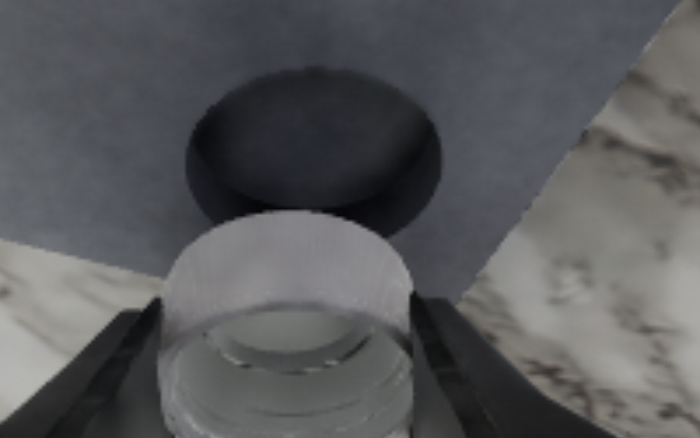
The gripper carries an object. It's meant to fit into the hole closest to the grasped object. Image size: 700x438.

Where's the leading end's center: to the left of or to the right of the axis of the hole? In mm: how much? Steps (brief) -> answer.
Leading end at [288, 293], hole at [314, 169]
Gap along the axis ≈ 13.4 mm
Pushed straight in, it lands at [287, 213]
Its miss has a component of 28.5 px to the left
Scale that way ≈ 7.92 px/mm
Offset = 28.5 / 7.92 = 3.6 mm
Final answer: left, 3.6 mm
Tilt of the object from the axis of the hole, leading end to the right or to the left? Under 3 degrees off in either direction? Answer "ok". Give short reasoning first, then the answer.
Leading end at [288, 293]
10 mm back along its center line: [290, 358]
If it were straight, that would be at [289, 359]
The difference has a component of 1.0 px to the right
At about 8.73 px/mm, that's 1.0 / 8.73 = 0.1 mm
Its tail end leans asin(0.1 / 10) = 1° that way, so its leading end points to the left
Final answer: ok
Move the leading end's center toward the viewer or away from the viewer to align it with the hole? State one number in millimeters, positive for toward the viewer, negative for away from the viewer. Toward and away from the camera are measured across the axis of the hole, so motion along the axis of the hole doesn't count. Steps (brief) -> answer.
Leading end at [288, 293], hole at [314, 169]
Gap along the axis ≈ 13.4 mm
Pushed straight in, it lands at [287, 213]
Its miss has a component of 44.1 px away from the viewer
Scale that way ≈ 5.67 px/mm
Offset = 44.1 / 5.67 = 7.8 mm
Final answer: 7.8
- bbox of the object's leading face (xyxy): [164, 205, 411, 369]
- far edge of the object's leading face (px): [291, 369]
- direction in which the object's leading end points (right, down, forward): [-0.05, -0.68, 0.73]
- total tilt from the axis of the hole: 1 degree
